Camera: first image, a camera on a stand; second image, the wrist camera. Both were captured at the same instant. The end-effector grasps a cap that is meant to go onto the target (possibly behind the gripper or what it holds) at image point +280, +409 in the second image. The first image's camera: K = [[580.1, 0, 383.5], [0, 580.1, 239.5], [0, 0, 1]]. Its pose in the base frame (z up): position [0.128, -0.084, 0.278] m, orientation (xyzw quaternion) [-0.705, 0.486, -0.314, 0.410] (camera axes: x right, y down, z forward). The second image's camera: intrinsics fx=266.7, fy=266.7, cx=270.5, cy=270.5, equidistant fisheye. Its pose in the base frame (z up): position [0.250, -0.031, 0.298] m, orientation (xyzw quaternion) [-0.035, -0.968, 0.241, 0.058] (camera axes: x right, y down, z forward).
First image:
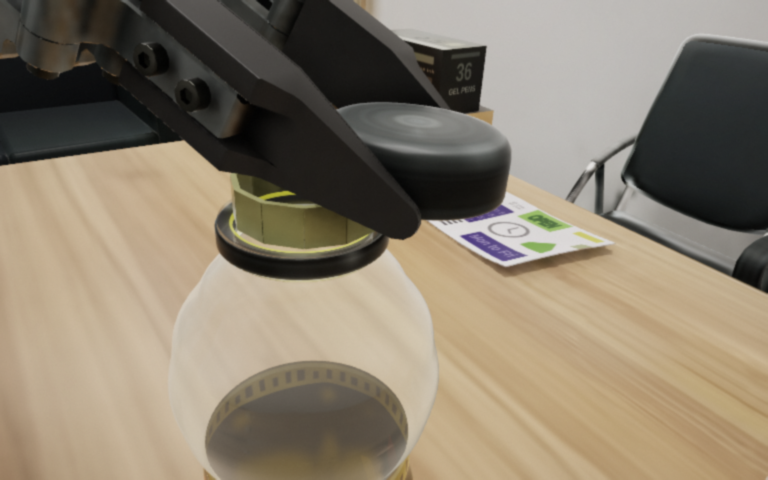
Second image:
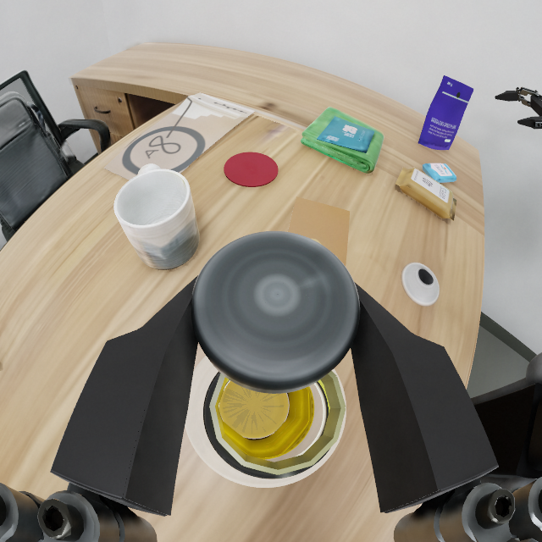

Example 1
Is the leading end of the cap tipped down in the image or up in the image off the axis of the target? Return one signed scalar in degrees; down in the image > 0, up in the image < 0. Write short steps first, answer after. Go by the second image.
Leading end at (274, 316)
10 mm back along its center line: (276, 300)
If it were straight, that would be at (279, 302)
The difference has a component of 1.7 px up in the image
At about 4.02 px/mm, that's 1.7 / 4.02 = 0.4 mm
Its tail end leans asin(0.4 / 10) = 2° that way, so its leading end points down in the image
So: 2
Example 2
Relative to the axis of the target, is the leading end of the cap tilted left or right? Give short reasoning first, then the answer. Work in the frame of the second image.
Leading end at (274, 316)
10 mm back along its center line: (276, 300)
If it were straight, that would be at (279, 302)
The difference has a component of 2.6 px left
At about 4.31 px/mm, that's 2.6 / 4.31 = 0.6 mm
Its tail end leans asin(0.6 / 10) = 3° that way, so its leading end points right
So: Right
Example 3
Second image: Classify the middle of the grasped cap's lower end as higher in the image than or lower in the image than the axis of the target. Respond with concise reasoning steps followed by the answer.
Leading end at (274, 316), target at (280, 409)
Gap along the axis ≈ 3.0 mm
Pushed straight on, it lands at (273, 319)
Its miss has a component of 90.7 px up in the image
Scale that way ≈ 3.71 px/mm
Offset = 90.7 / 3.71 = 24.4 mm
So: Higher
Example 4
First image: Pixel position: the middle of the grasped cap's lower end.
(409, 182)
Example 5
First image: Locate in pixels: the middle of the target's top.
(307, 176)
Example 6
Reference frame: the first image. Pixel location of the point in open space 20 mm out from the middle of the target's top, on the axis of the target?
(306, 89)
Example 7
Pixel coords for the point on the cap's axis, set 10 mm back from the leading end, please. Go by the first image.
(415, 137)
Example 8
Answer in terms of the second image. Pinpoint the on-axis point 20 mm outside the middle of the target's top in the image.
(294, 412)
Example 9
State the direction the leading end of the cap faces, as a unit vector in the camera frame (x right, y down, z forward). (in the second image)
[-0.04, 0.51, 0.86]
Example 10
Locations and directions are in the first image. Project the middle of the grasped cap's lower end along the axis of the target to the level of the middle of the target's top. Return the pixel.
(408, 195)
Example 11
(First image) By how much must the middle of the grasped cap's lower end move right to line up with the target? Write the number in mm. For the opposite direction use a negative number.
-22.6
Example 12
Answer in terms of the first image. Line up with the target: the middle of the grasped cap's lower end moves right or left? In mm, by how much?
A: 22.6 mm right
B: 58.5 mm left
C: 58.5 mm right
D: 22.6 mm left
D
